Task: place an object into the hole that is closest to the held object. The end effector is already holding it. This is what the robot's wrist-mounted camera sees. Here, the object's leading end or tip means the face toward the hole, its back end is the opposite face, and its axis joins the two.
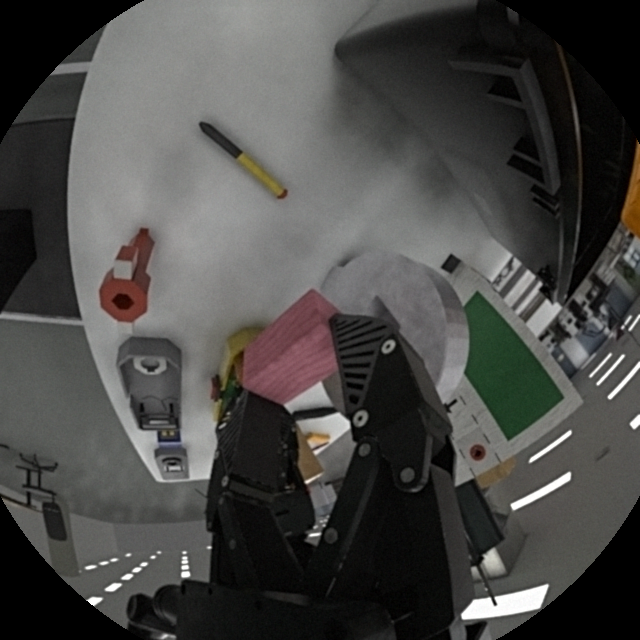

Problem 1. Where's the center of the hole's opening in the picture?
(364, 340)
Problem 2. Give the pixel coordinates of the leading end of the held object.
(315, 362)
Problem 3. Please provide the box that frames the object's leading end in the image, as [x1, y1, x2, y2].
[280, 316, 362, 406]
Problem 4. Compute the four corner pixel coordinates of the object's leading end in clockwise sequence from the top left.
(280, 368), (347, 316), (362, 354), (283, 406)
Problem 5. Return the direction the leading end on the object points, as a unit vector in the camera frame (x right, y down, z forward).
[0.66, 0.51, 0.56]
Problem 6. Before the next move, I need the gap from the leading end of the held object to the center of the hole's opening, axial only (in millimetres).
50
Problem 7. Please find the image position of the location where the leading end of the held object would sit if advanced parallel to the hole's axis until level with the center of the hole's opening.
(370, 360)
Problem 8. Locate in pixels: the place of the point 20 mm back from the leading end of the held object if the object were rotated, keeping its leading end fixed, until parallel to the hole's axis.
(287, 363)
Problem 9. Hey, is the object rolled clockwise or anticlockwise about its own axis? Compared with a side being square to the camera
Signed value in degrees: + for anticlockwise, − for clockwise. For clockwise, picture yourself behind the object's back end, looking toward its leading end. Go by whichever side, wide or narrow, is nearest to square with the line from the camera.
-34
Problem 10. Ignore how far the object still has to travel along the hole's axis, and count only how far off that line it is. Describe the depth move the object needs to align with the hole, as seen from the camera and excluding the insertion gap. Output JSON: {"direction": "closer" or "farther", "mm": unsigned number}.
{"direction": "farther", "mm": 6}
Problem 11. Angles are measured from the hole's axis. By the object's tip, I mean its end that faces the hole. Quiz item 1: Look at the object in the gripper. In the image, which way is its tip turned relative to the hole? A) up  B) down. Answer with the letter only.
B
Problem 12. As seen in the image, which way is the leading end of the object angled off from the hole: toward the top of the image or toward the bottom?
bottom
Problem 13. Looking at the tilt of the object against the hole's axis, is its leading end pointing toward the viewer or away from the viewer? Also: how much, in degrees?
8 degrees away
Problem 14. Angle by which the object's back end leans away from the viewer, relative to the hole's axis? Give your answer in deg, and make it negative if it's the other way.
-8
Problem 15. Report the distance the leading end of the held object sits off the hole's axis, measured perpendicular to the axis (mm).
17
